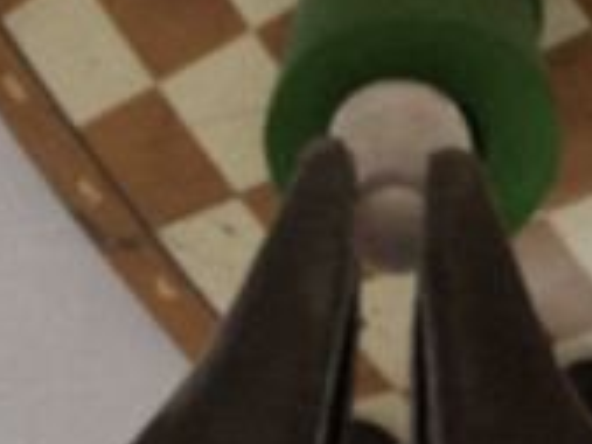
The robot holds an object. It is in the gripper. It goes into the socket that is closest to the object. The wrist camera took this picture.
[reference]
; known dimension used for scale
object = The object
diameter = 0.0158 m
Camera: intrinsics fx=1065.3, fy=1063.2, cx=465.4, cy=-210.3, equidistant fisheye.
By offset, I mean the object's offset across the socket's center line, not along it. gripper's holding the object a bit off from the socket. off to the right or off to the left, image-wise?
to the left
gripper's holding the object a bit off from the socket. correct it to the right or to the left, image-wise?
to the right
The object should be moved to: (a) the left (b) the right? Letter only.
b
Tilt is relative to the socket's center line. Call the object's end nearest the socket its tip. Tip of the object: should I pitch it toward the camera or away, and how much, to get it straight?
Toward, 4°
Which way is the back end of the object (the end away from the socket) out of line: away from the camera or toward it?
Toward it
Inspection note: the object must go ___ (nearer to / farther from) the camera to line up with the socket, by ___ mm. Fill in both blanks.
Farther from, 1.7 mm
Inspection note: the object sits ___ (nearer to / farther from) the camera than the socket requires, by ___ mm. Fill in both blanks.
Nearer to, 1.7 mm
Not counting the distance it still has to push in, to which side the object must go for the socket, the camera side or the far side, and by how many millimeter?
To the far side, 1.7 mm.
